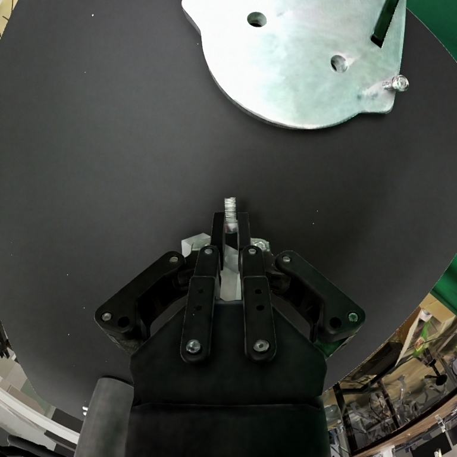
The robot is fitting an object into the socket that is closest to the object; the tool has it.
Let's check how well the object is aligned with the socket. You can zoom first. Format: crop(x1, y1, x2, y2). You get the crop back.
crop(180, 170, 280, 270)
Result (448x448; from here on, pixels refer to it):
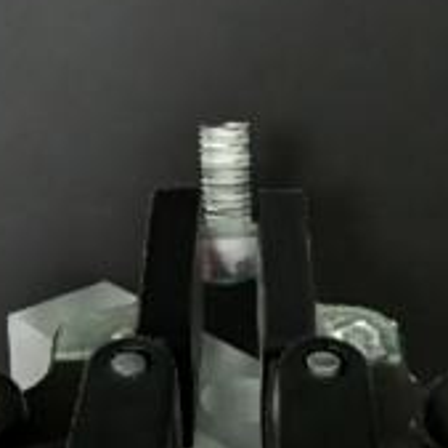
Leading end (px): (228, 275)
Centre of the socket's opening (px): (242, 399)
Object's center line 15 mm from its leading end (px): (225, 183)
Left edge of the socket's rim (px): (199, 397)
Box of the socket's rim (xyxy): [199, 377, 285, 422]
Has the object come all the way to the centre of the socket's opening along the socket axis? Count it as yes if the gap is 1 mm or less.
No
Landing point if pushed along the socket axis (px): (223, 391)
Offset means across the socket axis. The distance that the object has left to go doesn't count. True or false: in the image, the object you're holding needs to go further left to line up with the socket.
False
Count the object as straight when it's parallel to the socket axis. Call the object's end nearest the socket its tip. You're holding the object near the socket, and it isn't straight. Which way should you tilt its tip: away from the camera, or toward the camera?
away
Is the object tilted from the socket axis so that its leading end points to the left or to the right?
Right
